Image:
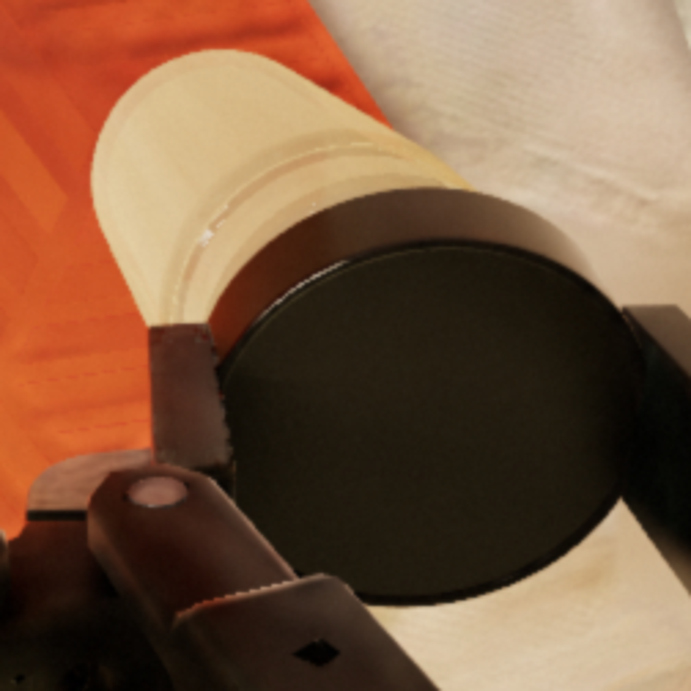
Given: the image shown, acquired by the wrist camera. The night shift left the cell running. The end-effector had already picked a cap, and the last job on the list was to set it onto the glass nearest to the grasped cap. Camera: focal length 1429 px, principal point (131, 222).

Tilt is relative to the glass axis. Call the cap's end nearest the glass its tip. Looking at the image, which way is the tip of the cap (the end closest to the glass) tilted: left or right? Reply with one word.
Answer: right
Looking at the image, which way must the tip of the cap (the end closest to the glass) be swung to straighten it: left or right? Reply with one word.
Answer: left
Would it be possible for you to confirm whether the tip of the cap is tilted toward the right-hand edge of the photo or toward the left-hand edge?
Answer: It is tilted toward the right-hand edge.
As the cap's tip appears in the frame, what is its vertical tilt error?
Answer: Tip tilted up
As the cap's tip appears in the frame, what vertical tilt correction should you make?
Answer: Tip tilted down
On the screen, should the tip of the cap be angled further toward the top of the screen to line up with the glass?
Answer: No
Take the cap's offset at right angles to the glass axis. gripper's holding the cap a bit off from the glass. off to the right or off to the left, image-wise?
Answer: to the right
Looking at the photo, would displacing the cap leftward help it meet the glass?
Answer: Yes
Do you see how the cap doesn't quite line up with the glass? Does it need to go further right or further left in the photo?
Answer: It needs to go further left.
